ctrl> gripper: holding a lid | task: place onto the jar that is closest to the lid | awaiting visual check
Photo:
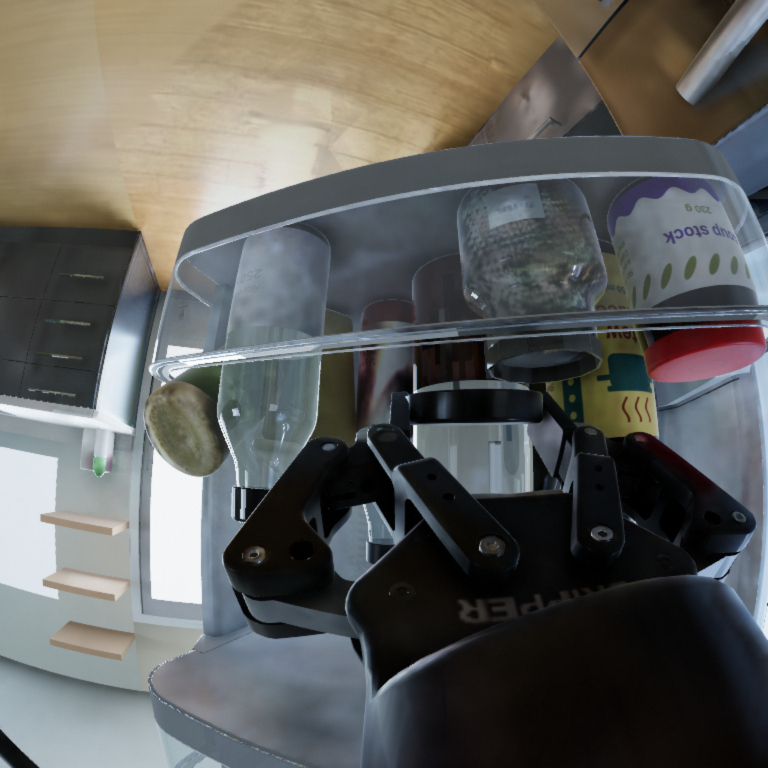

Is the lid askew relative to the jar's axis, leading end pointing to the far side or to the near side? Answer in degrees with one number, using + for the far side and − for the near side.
-7

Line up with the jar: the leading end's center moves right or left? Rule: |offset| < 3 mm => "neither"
Right
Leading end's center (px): (473, 396)
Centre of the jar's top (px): (545, 369)
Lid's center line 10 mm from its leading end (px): (473, 419)
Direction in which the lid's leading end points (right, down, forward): [0.01, -0.99, 0.12]
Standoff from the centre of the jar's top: 11.8 mm
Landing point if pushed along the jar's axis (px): (472, 369)
